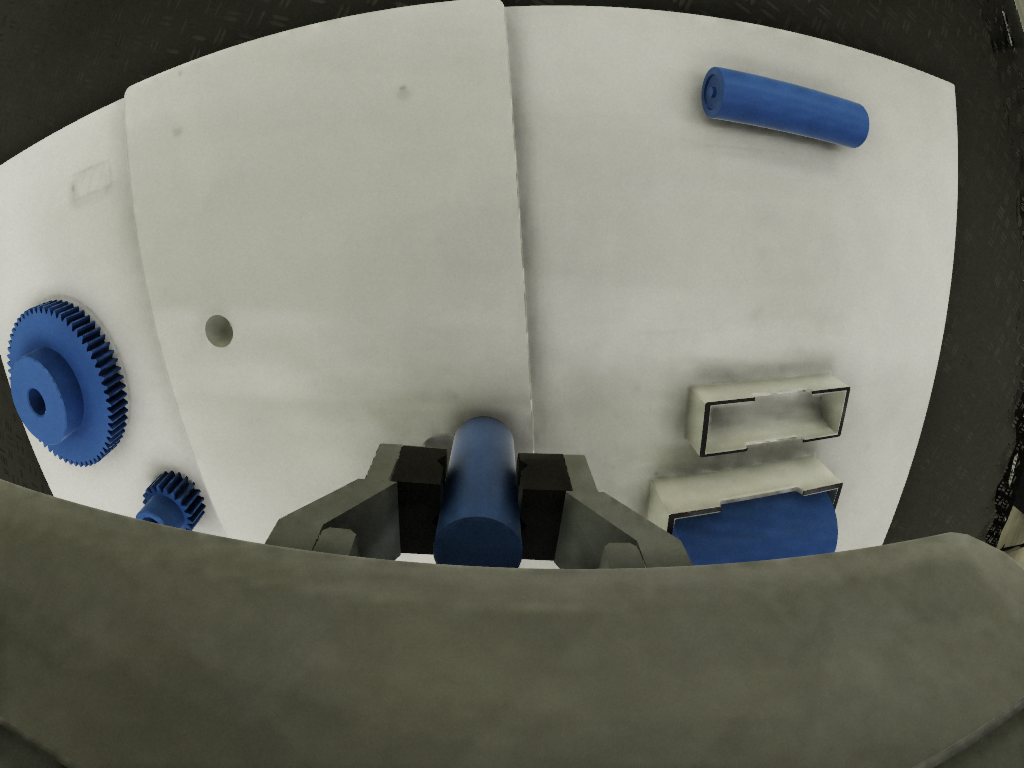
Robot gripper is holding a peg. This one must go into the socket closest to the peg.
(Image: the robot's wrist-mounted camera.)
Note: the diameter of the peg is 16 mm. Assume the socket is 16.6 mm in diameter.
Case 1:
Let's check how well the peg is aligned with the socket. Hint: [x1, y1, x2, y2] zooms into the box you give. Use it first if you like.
[360, 410, 630, 680]
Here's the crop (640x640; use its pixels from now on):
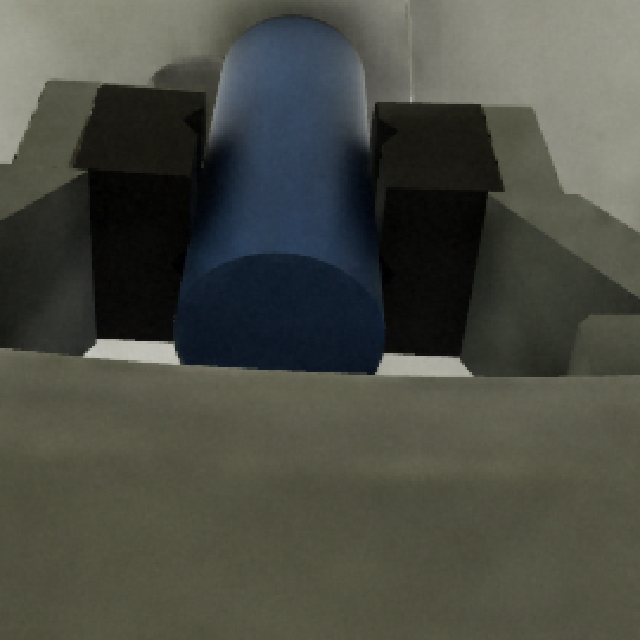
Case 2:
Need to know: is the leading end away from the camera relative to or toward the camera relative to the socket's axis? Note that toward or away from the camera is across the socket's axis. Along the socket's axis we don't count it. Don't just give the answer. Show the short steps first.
Leading end at (293, 79), socket at (208, 121)
Gap along the axis ≈ 1.5 mm
Pushed straight in, it lands at (293, 72)
Its miss has a component of 55.0 px toward the camera
Scale that way ≈ 7.55 px/mm
Offset = 55.0 / 7.55 = 7.3 mm
Answer: toward
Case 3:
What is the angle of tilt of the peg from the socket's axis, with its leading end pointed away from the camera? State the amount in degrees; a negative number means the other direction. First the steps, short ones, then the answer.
Leading end at (293, 79)
30 mm back along its center line: (285, 217)
If it were straight, that would be at (291, 239)
The difference has a component of 20.8 px toward the camera
At about 8.97 px/mm, that's 20.8 / 8.97 = 2.3 mm
Its rear end leans asin(2.3 / 30) = 4° that way, so its leading end points away from the camera
Answer: +4
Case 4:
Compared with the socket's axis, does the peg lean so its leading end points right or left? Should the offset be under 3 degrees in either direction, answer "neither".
neither
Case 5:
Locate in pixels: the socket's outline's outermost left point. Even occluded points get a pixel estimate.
(135, 114)
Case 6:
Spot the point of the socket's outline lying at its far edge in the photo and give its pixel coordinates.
(204, 181)
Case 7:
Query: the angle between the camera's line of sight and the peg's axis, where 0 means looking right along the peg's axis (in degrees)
24 degrees
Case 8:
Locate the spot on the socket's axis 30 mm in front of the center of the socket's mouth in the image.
(186, 283)
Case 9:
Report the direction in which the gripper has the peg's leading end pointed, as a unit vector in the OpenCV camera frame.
[-0.03, -0.30, 0.95]
